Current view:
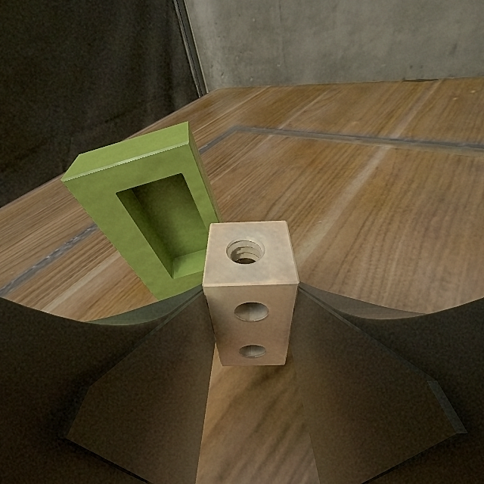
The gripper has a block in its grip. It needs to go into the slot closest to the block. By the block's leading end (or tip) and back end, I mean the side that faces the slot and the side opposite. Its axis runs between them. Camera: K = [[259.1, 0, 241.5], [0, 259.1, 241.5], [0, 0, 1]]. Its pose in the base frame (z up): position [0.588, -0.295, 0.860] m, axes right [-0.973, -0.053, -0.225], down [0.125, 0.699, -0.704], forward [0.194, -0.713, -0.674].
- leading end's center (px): (249, 272)
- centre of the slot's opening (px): (176, 234)
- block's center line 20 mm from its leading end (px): (251, 310)
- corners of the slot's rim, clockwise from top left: (114, 192), (182, 172), (222, 265), (172, 279)
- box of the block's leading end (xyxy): [210, 219, 286, 309]
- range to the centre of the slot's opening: 13.9 cm
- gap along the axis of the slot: 28.8 mm
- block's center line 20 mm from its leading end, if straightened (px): (259, 309)
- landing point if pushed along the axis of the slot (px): (239, 233)
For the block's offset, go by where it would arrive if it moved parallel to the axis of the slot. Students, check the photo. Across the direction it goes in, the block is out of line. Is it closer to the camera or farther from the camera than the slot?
Farther
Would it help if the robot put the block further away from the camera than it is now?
No
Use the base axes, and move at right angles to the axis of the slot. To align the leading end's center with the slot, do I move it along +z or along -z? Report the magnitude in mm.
11.3 mm +z
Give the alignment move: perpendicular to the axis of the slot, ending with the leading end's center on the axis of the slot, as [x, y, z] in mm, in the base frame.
[30.7, 7.0, 11.3]
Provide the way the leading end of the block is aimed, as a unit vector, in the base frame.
[0.06, -1.00, -0.01]
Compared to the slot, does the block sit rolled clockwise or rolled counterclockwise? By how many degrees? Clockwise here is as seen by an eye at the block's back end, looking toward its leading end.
11° clockwise
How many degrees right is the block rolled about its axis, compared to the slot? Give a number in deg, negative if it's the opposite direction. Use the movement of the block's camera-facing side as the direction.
11
